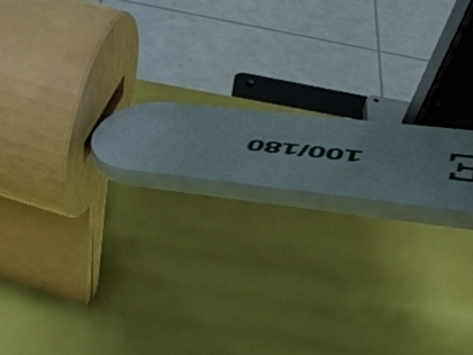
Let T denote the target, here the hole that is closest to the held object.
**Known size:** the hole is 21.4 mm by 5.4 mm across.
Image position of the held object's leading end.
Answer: (97, 136)
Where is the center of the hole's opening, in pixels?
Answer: (104, 117)
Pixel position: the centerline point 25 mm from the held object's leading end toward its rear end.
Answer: (235, 151)
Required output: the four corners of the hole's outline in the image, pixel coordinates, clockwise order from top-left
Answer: (124, 74), (122, 95), (83, 164), (83, 142)
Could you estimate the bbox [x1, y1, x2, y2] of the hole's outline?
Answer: [83, 74, 124, 164]
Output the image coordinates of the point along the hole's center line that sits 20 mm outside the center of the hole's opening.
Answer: (206, 148)
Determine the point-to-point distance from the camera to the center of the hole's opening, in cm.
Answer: 14.4 cm
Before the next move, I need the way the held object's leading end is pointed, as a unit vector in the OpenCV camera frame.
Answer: [-0.94, -0.14, 0.30]
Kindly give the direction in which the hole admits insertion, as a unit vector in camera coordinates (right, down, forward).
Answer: [-0.95, -0.30, 0.05]
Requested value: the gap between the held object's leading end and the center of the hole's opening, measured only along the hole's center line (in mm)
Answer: 2.4 mm
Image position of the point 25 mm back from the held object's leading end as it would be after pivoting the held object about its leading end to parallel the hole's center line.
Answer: (235, 178)
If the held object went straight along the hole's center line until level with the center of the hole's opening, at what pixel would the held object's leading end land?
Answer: (84, 132)
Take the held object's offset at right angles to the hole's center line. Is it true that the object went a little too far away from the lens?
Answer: No
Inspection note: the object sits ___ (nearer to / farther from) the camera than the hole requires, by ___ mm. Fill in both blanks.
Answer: Nearer to, 11.1 mm
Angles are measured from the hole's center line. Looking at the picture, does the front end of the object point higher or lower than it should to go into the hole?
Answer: lower
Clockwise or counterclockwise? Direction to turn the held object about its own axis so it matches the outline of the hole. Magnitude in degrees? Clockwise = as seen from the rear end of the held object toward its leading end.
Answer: Counterclockwise, 1°
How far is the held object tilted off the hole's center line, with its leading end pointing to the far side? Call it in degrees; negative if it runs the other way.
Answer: 13
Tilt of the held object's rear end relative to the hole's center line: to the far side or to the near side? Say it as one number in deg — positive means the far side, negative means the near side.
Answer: -13
